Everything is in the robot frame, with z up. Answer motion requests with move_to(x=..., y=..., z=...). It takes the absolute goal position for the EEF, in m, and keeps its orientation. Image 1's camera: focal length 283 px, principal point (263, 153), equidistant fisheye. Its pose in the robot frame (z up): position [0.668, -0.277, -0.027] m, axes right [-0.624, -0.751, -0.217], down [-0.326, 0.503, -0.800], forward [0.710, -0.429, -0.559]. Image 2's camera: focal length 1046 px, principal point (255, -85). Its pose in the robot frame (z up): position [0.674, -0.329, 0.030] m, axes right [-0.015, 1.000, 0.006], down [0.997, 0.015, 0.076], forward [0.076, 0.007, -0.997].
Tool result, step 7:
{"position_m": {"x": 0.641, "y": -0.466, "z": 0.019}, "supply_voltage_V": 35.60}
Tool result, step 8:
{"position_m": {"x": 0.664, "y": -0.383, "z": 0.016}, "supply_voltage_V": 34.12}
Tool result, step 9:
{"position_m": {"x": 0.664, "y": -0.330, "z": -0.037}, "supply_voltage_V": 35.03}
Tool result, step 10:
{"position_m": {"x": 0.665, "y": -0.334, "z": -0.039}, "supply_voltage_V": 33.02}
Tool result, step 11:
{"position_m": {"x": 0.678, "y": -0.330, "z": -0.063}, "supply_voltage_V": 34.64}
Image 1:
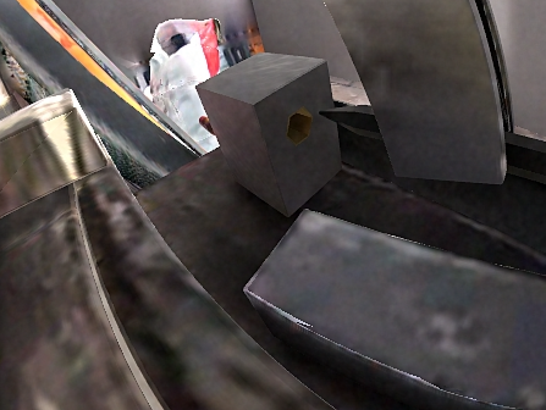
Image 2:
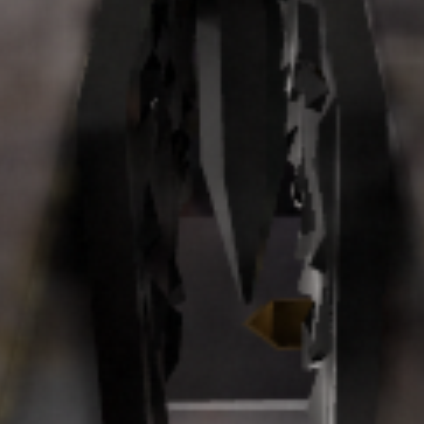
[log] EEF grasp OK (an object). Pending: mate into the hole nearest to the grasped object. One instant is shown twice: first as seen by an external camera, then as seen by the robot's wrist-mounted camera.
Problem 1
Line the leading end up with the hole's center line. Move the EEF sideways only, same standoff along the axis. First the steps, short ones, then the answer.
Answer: Now at {"x": 0.678, "y": -0.330, "z": -0.063}
Move by {"x": 0.000, "y": 0.005, "z": -0.003}
x: 0.678 + 0.000 = 0.678
y: -0.330 + 0.005 = -0.325
z: -0.063 - 0.003 = -0.066
Final answer: move_to(x=0.678, y=-0.325, z=-0.066)
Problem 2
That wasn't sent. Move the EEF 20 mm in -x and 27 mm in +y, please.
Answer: move_to(x=0.658, y=-0.303, z=-0.063)
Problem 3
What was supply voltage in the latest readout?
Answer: 34.64 V
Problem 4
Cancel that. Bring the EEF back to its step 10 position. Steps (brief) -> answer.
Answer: Now at {"x": 0.678, "y": -0.330, "z": -0.063}
Move by {"x": -0.013, "y": -0.004, "z": 0.024}
x: 0.678 - 0.013 = 0.665
y: -0.330 - 0.004 = -0.334
z: -0.063 + 0.024 = -0.039
Final answer: move_to(x=0.665, y=-0.334, z=-0.039)
